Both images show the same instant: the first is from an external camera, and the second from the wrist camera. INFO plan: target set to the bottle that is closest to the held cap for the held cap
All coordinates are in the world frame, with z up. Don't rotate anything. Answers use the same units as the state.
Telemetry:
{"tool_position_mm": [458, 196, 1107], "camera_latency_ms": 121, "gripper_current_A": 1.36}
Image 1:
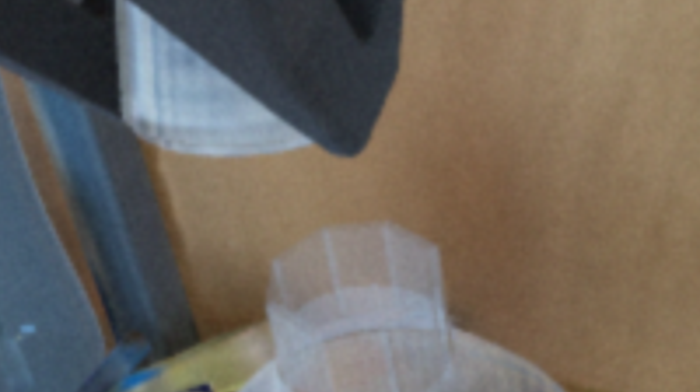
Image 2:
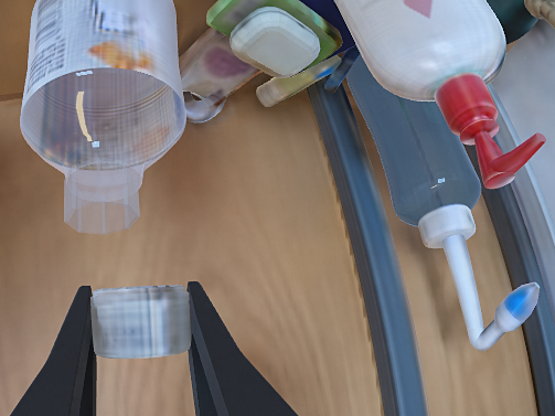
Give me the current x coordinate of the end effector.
458 mm

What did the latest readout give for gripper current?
1.36 A

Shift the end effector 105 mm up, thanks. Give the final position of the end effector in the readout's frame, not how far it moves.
[458, 196, 1212]

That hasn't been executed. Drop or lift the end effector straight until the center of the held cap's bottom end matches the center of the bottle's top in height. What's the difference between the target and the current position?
[0, 0, -24]
